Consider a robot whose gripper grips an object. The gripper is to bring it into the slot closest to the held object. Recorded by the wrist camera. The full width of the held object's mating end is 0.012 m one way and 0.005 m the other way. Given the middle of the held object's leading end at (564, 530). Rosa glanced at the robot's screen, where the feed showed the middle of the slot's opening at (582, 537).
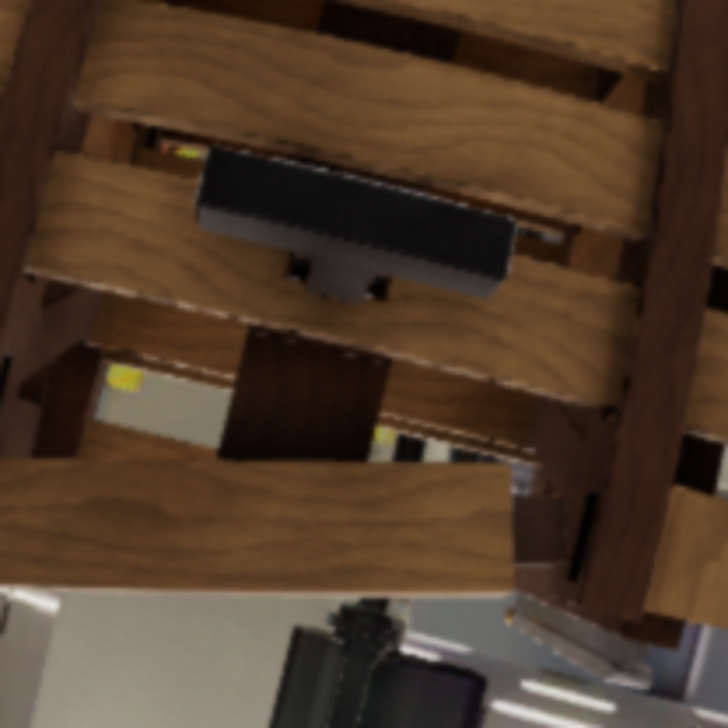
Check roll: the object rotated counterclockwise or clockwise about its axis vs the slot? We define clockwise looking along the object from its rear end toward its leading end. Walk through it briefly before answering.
Across its leading end, its midline runs from (563, 498) to (565, 563)
Matched to the slot, that would run from (564, 497) to (563, 563)
So it's rolled about 10° counterclockwise
So: Counterclockwise
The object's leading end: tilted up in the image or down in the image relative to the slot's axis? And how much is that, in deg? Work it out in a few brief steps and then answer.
Leading end at (564, 530)
50 mm back along its center line: (276, 529)
If it were straight, that would be at (285, 462)
The difference has a component of 67.3 px down in the image
At about 5.9 px/mm, that's 67.3 / 5.9 = 11.4 mm
Its rear end leans asin(11.4 / 50) = 13° that way, so its leading end points up in the image
So: 13° up
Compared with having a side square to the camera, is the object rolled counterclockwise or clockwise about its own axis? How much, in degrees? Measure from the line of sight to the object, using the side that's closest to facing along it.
8° counterclockwise
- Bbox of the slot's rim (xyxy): [568, 495, 596, 579]
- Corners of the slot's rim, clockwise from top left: (587, 495), (596, 496), (577, 579), (568, 576)
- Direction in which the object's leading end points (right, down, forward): [0.99, 0.01, -0.11]
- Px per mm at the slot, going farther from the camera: 1.6
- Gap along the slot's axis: 3.6 mm
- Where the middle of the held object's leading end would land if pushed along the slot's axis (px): (583, 535)
